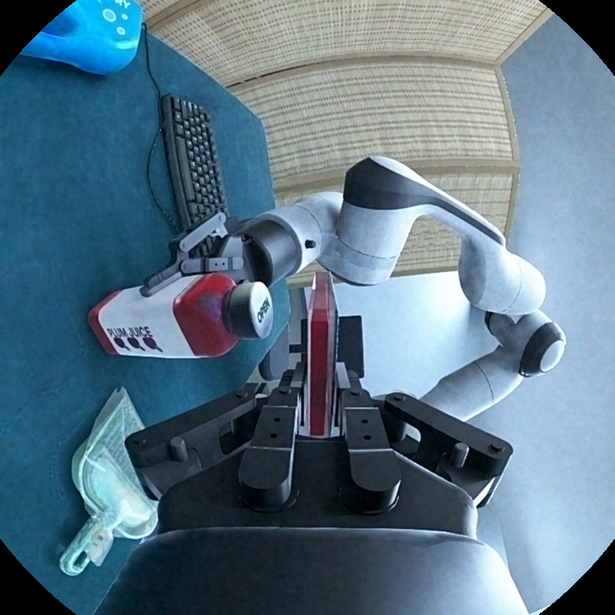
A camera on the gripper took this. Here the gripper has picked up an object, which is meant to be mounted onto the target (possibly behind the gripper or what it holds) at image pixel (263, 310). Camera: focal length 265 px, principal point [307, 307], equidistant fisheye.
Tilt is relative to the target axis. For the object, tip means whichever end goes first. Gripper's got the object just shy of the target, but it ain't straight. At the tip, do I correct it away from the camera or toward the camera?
Away

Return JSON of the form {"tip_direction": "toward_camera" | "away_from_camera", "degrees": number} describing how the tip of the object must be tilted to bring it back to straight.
{"tip_direction": "away_from_camera", "degrees": 10}

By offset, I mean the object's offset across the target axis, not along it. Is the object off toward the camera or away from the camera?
away from the camera

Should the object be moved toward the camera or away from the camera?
toward the camera

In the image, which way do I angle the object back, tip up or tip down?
Tip down

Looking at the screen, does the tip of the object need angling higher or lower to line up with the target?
Lower

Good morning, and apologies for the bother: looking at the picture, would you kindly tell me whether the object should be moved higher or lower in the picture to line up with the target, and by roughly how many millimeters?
Higher, by 26 mm

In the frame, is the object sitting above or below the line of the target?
Below

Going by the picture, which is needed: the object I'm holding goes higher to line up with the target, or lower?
higher
